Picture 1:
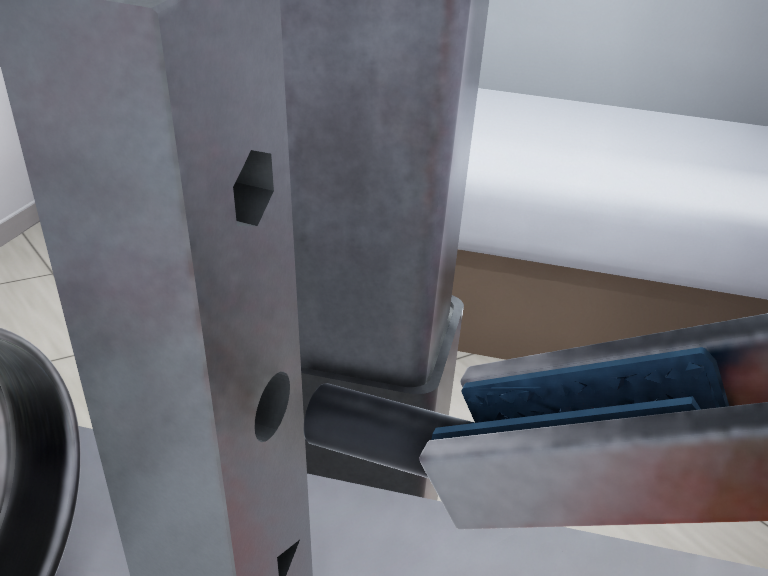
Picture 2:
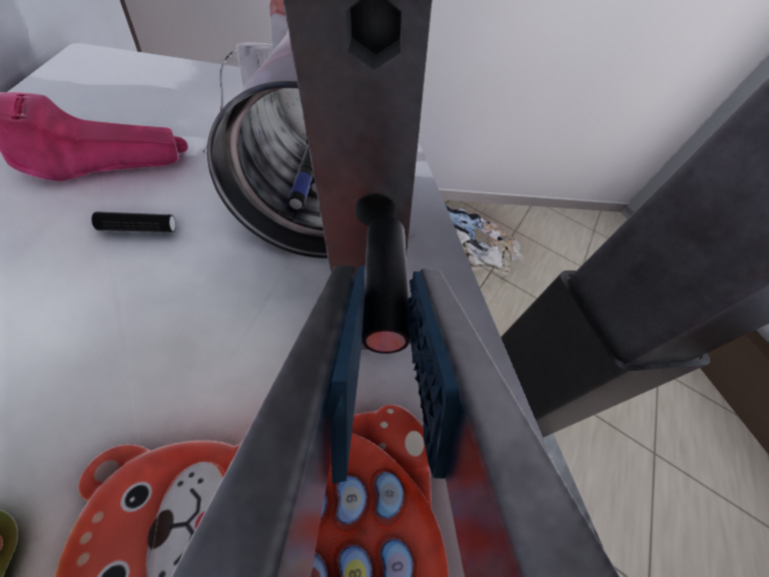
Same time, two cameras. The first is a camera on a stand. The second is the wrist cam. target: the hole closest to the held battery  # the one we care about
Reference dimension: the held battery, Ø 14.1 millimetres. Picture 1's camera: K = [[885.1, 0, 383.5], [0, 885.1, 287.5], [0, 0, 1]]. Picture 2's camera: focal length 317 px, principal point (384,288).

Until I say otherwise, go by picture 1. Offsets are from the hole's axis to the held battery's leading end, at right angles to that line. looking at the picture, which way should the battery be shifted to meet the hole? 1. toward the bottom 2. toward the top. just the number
1

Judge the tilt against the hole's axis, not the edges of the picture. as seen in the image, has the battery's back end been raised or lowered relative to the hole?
it's been raised.

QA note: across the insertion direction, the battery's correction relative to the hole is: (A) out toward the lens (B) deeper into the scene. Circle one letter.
A
